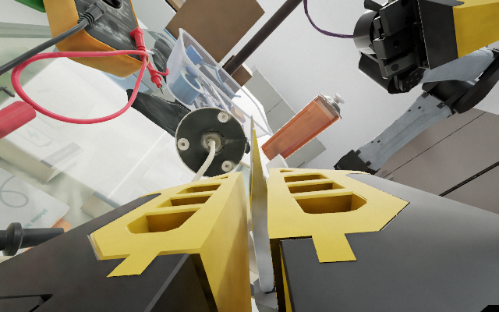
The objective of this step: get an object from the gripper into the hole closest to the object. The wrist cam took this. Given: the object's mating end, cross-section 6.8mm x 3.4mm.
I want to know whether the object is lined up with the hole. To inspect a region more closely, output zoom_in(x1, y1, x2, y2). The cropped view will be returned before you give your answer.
zoom_in(220, 210, 320, 310)
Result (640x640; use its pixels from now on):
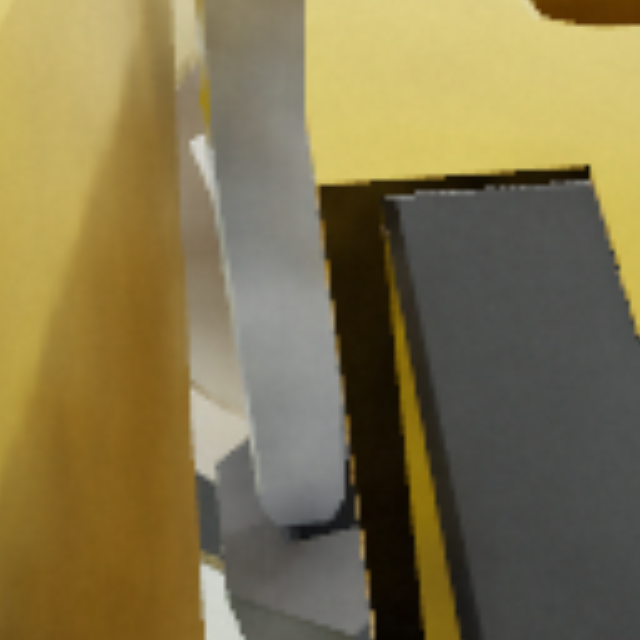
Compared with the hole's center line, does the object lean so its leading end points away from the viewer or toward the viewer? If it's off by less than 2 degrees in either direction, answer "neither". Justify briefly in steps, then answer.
If it were straight, the object would be seen about 36° from end-on
It's seen about 29° from end-on
Its tail end leans 36 - 29 = 7° toward the viewer, so its leading end points away from the viewer
=> Away
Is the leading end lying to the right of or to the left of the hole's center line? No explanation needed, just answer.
Left
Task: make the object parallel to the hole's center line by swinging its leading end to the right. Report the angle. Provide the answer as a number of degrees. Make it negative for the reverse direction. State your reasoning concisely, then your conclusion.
Leading end at (302,504)
30 mm back along its center line: (277,239)
If it were straight, that would be at (195,217)
The difference has a component of 68.9 px to the right
At about 15.28 px/mm, that's 68.9 / 15.28 = 4.5 mm
Its tail end leans asin(4.5 / 30) = 9° that way, so its leading end points to the left
=> 9
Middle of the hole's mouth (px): (332,497)
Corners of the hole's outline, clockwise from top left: (272,478), (380,451), (394,517), (281,546)
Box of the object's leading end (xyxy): [263, 482, 341, 526]
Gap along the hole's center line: 2.0 mm
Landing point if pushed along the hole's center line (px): (308,521)
